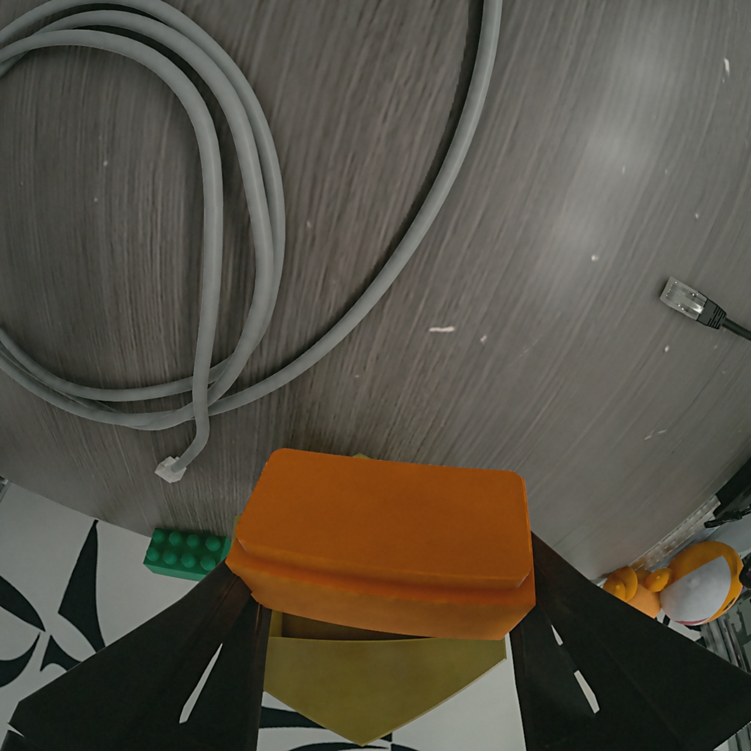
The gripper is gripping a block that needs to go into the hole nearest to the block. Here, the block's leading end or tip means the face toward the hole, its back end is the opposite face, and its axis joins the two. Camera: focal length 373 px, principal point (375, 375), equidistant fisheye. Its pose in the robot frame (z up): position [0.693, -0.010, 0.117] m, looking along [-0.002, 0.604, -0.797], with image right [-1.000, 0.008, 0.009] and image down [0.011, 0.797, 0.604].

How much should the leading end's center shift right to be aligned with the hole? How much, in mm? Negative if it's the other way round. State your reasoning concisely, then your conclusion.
Leading end at (386, 575), hole at (359, 594)
Gap along the axis ≈ 31.2 mm
Pushed straight in, it lands at (387, 587)
Its miss has a component of 27.6 px right
Scale that way ≈ 2.83 px/mm
Offset = 27.6 / 2.83 = 9.8 mm
=> -9.8

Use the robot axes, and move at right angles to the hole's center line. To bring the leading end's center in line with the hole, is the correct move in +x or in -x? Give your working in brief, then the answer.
Move right ≈ -9.8 mm, along [-1.00, -0.02, 0.02]
Move down in the image ≈ 2.3 mm, along [0.01, 0.24, 0.97]
x: -9.8 × -1.0 + 2.3 × 0.01 = 9.8 mm
=> +x

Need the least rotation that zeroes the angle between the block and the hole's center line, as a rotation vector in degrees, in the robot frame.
[-15, 0, 0]

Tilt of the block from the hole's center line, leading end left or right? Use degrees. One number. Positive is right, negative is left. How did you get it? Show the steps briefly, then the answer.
Leading end at (386, 575)
30 mm back along its center line: (385, 521)
If it were straight, that would be at (386, 554)
The difference has a component of 0.0 px left
At about 4.79 px/mm, that's 0.0 / 4.79 = 0.0 mm
Its back end leans asin(0.0 / 30) = 0° that way
=> 0

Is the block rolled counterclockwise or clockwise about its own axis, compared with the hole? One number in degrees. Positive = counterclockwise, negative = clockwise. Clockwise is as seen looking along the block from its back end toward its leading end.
-10

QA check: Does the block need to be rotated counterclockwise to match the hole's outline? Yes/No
Yes

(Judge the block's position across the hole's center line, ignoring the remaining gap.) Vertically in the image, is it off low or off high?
High

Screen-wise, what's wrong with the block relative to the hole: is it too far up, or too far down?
It's too far up on the screen.

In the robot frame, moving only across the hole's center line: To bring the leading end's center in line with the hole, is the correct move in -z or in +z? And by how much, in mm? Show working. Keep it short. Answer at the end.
Move right ≈ -9.8 mm, along [-1.00, -0.02, 0.02]
Move down in the image ≈ 2.3 mm, along [0.01, 0.24, 0.97]
z: -9.8 × 0.02 + 2.3 × 0.97 = 2.0 mm
=> +z, 2.0 mm

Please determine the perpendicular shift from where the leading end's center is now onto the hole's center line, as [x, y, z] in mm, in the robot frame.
[9.8, 0.8, 2.1]

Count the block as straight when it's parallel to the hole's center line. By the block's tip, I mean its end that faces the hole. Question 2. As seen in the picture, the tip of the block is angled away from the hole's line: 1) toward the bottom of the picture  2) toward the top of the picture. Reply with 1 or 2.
1
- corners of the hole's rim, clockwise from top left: (271, 545), (449, 543), (457, 636), (266, 637)
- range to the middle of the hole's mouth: 14.0 cm
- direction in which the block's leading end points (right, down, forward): [0.03, 0.81, 0.58]
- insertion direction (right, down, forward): [0.03, 0.63, 0.77]
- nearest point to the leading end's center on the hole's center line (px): (351, 583)
